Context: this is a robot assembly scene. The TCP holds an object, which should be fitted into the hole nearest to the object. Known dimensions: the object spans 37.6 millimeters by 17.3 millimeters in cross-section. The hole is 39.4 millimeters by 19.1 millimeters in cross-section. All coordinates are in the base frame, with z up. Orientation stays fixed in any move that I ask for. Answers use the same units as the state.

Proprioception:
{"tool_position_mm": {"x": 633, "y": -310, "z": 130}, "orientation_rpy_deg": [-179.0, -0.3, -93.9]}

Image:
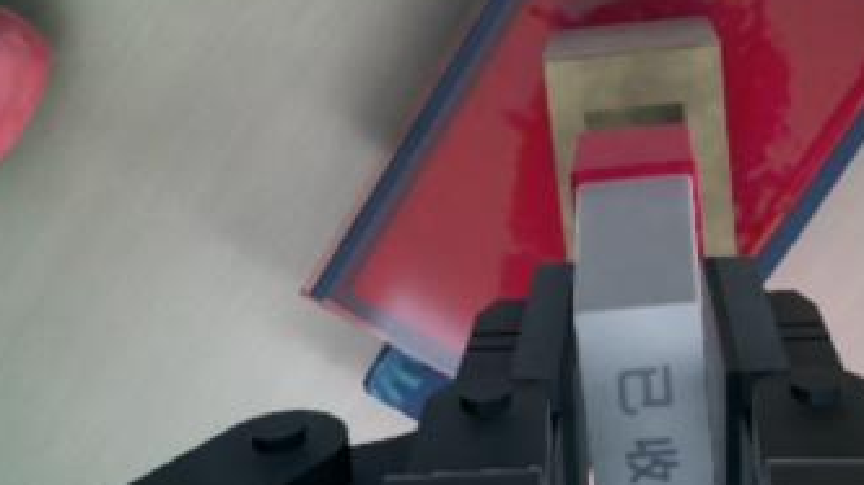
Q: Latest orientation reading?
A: [-179.0, -0.3, -93.9]
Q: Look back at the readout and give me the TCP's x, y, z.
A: {"x": 633, "y": -310, "z": 130}
